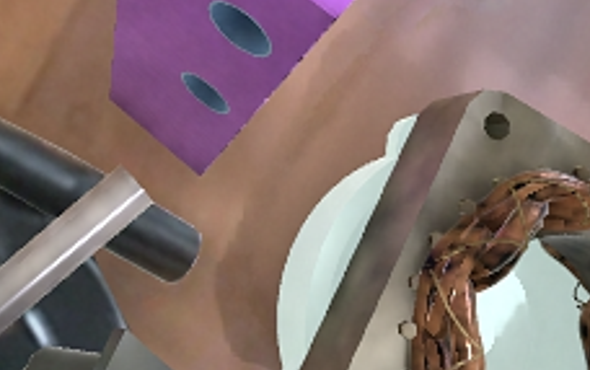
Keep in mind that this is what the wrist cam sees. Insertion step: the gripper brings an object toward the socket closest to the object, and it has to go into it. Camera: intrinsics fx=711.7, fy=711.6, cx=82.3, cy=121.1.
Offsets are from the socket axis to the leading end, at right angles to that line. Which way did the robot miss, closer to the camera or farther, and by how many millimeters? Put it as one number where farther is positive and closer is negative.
-5.0 mm
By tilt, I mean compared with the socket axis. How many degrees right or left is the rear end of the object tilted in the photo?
7.9° left.
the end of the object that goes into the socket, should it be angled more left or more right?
left
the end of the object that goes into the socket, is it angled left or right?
right
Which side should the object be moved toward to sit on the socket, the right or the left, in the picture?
left
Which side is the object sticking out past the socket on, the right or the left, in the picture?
right
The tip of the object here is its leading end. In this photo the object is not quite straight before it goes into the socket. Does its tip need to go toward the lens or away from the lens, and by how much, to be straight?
Away from the lens, 8.4°
